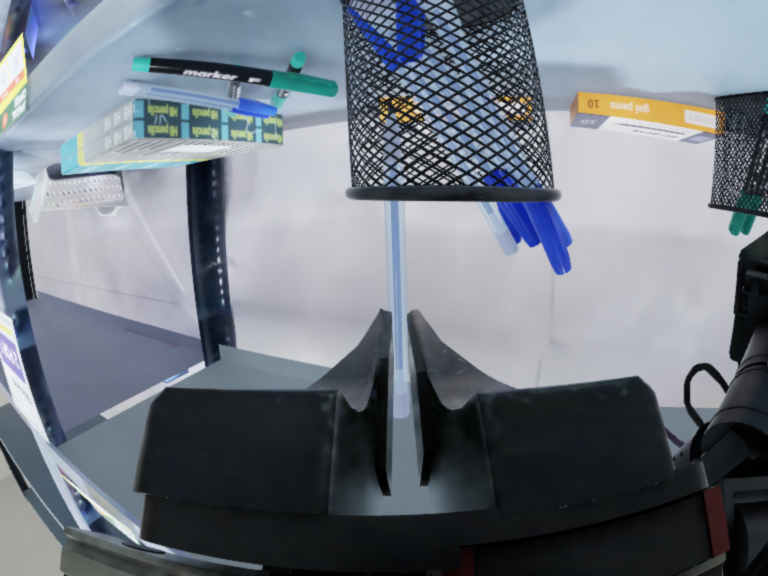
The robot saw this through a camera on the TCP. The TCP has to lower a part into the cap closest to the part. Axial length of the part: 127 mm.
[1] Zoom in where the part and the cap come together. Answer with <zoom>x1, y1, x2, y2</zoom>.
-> <zoom>340, 20, 450, 130</zoom>
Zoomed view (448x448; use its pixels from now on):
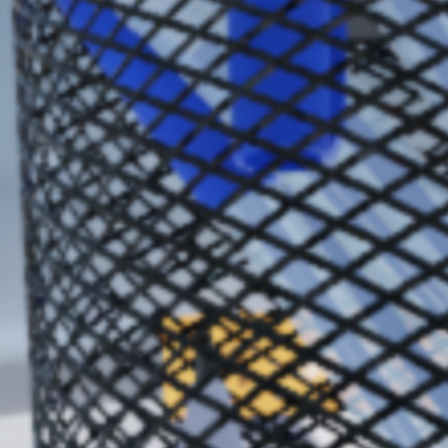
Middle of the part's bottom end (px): [205, 322]
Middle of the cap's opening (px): [282, 160]
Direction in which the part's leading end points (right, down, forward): [-0.04, -0.98, -0.21]
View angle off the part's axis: 74 degrees
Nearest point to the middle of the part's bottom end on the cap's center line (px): [288, 323]
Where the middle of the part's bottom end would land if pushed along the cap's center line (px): [200, 159]
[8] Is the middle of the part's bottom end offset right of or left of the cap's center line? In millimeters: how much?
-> Left, 7.6 mm
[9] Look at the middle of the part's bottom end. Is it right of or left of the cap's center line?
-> Left
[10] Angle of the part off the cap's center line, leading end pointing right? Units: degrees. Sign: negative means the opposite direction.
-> -1
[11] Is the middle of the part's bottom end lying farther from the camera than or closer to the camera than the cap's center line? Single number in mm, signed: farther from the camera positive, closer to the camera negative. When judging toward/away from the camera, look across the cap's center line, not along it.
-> -0.8
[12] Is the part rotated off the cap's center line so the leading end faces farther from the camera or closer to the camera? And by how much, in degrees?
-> Farther, 3 degrees
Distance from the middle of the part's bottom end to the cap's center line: 7.6 mm
